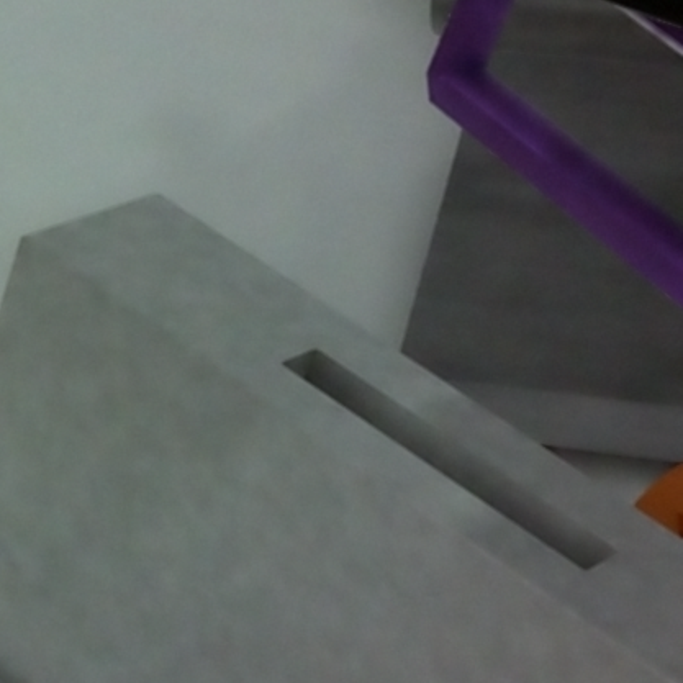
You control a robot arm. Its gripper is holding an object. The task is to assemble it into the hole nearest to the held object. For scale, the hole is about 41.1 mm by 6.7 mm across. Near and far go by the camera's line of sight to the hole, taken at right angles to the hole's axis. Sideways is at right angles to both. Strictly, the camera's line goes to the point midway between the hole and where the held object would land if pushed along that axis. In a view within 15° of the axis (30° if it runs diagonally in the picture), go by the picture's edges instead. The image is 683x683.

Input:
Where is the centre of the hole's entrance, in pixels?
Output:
[445, 455]

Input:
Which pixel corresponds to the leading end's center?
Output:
[567, 202]

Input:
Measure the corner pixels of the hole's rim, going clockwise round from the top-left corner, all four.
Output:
[279, 363], [316, 348], [620, 552], [585, 571]

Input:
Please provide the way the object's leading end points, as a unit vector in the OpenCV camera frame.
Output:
[-0.25, 0.81, 0.53]

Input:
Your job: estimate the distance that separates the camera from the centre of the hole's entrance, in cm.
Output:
32.8 cm

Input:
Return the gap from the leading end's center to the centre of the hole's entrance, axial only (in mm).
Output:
35.1 mm

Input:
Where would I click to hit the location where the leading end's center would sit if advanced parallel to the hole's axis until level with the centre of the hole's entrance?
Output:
[450, 488]

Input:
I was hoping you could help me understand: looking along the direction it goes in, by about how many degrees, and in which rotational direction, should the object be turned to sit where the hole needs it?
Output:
12° counterclockwise

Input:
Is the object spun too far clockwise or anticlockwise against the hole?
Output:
clockwise

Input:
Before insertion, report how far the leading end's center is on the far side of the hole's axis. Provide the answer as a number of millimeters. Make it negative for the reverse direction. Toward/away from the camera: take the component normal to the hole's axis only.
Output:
-6.1

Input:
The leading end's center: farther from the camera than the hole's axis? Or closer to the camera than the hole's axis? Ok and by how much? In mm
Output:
closer, 6.1 mm

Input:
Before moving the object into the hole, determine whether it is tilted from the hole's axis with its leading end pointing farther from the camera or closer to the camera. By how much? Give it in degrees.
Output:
0°

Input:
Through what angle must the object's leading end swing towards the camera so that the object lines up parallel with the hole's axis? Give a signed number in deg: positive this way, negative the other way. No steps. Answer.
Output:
0
